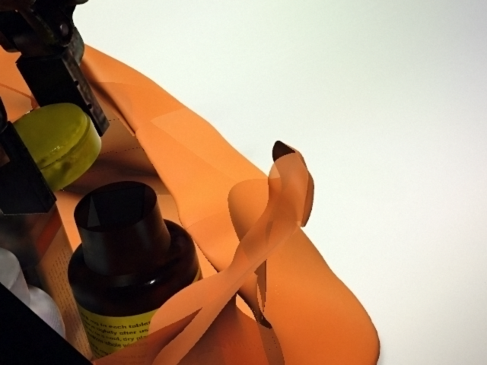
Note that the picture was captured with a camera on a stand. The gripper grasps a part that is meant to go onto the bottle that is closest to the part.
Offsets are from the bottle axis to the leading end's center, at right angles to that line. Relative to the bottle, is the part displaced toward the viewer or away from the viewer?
Away from the viewer
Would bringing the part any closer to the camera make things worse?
No
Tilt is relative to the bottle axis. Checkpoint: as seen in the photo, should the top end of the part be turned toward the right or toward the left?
right
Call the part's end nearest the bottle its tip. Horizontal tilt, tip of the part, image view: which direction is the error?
Right
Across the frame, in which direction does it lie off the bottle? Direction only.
left
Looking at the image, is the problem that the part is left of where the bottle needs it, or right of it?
It's left of it.
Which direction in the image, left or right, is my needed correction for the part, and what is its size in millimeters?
Right, 17.4 mm
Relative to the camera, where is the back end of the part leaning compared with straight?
Away from the camera
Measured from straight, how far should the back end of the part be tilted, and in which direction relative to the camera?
3°, toward the camera
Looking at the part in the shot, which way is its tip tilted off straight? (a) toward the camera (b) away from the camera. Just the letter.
a
